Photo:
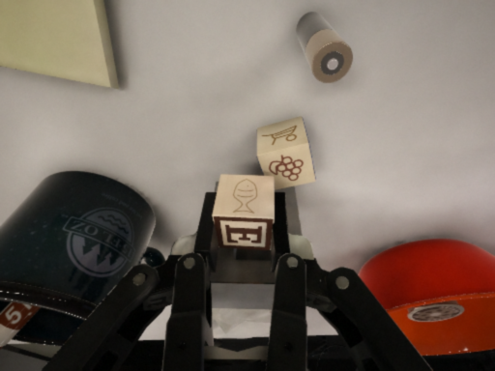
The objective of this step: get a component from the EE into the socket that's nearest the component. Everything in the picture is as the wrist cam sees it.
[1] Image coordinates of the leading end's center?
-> (246, 227)

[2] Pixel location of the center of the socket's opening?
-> (259, 237)

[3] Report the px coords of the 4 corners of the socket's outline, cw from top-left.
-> (236, 217), (282, 218), (286, 260), (232, 259)

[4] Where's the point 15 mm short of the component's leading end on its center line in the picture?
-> (245, 211)

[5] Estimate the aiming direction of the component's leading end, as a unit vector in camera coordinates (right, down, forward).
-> [0.01, 0.70, 0.71]

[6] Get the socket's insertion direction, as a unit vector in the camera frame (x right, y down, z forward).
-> [0.02, 0.72, 0.70]

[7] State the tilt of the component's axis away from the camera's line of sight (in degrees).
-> 35

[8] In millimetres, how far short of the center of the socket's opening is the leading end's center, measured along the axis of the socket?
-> 11 mm

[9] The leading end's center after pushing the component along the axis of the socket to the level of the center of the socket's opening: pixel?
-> (246, 238)

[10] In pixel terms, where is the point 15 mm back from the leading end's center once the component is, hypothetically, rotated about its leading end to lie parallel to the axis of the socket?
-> (245, 211)

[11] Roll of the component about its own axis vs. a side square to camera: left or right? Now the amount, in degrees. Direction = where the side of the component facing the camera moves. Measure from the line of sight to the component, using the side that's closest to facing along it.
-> 5° left
